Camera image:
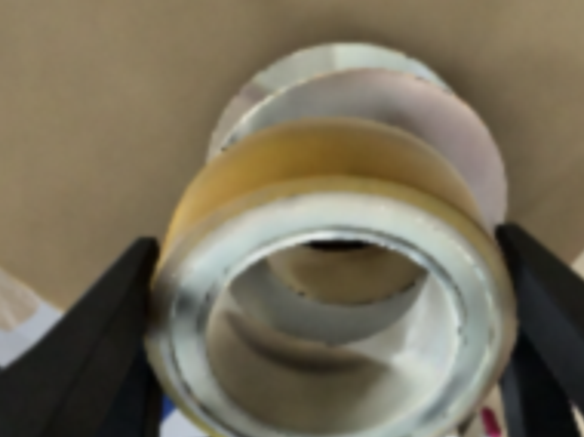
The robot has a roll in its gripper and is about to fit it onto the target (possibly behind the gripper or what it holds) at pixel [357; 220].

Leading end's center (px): [327, 263]
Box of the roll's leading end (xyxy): [169, 115, 483, 383]
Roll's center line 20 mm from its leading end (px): [332, 336]
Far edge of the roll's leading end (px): [357, 381]
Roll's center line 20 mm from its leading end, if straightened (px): [340, 335]
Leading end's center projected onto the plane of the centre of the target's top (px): [323, 242]
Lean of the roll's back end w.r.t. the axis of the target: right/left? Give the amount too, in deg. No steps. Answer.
Left, 3°
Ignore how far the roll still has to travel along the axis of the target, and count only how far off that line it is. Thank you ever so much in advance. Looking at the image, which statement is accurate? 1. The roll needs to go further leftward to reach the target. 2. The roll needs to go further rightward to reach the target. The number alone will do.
2
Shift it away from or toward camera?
Toward
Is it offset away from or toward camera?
Away
